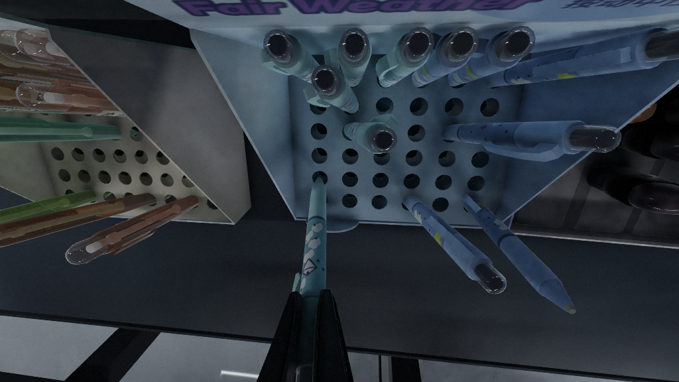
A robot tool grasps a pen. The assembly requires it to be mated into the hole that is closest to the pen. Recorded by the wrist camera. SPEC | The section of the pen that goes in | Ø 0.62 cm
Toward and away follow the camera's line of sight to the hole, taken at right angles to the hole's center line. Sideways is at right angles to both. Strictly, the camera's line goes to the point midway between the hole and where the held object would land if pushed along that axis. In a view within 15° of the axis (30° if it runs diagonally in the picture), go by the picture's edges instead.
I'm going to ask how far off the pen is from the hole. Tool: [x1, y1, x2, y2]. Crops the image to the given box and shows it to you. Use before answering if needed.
[270, 110, 370, 210]
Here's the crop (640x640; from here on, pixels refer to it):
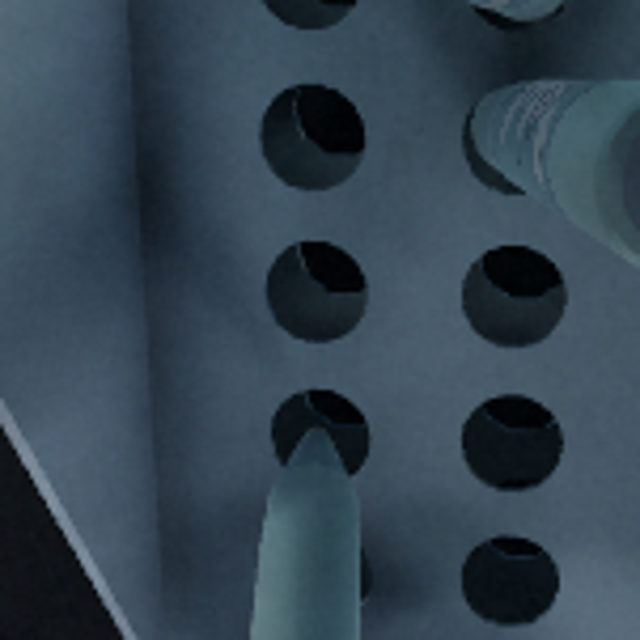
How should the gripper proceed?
Tilt the pen's rear end 13° to the left and 7° nearer to the camera, pivoting on its leading end. Shift the pen 2.1 mm further from the camera. Then slide it straight in.
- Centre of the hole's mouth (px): (319, 437)
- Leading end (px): (317, 434)
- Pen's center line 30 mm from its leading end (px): (307, 590)
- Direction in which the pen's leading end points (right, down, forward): [-0.03, -0.55, 0.84]
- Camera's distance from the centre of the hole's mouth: 21.3 cm
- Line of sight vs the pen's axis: 31°
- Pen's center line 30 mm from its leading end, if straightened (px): (260, 532)
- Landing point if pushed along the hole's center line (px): (325, 420)
